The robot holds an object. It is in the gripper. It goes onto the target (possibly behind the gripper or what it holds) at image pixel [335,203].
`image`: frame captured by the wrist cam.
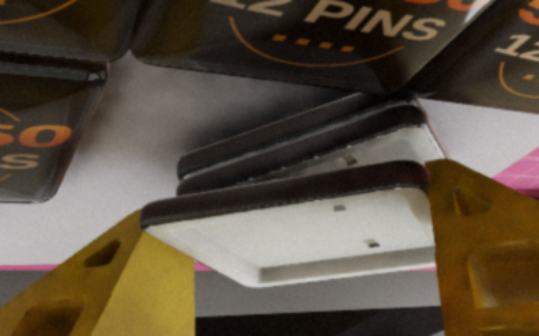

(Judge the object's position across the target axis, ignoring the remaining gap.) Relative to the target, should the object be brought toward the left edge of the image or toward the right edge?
It should be brought toward the right edge.
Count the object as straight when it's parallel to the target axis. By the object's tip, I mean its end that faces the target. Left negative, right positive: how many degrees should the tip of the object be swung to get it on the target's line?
-8.1°
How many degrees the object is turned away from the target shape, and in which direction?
1.8° clockwise
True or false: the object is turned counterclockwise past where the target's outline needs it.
False
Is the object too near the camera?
Yes
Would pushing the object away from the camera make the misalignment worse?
No
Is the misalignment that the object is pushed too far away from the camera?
No
